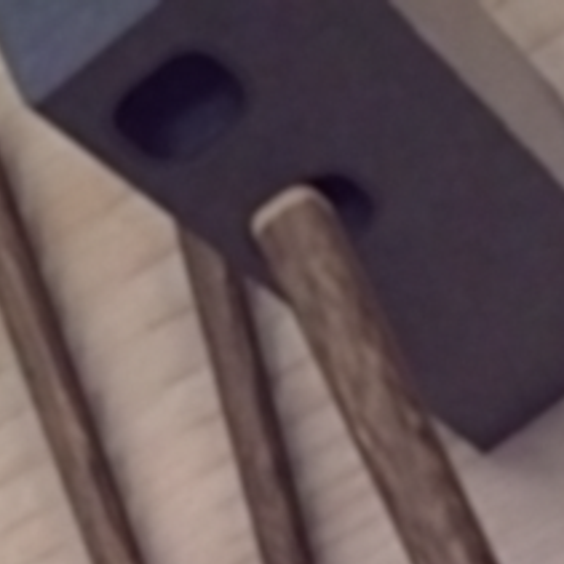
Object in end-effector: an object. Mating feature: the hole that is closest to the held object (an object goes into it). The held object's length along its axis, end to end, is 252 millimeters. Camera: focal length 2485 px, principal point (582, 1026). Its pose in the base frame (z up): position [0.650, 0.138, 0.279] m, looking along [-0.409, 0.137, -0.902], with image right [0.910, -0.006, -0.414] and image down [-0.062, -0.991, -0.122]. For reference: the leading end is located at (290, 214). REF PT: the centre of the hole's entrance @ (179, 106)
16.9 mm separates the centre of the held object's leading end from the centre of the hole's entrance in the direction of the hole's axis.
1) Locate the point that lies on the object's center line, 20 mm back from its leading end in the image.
(366, 376)
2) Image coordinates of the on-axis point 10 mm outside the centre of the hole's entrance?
(218, 182)
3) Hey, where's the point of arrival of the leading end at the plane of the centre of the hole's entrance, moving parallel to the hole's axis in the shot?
(223, 85)
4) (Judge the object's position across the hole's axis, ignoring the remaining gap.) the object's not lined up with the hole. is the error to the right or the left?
to the right
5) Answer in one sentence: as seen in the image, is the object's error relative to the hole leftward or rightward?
Its error is rightward.
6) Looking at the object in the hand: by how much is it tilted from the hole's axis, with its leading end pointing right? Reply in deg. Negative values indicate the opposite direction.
1.8
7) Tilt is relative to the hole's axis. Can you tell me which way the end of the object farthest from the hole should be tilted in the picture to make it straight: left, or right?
Right
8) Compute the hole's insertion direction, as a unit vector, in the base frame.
[-0.46, 0.89, 0.00]
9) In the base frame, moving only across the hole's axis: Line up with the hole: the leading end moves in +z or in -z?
+z
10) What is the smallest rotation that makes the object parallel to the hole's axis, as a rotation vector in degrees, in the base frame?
[1, 1, 2]
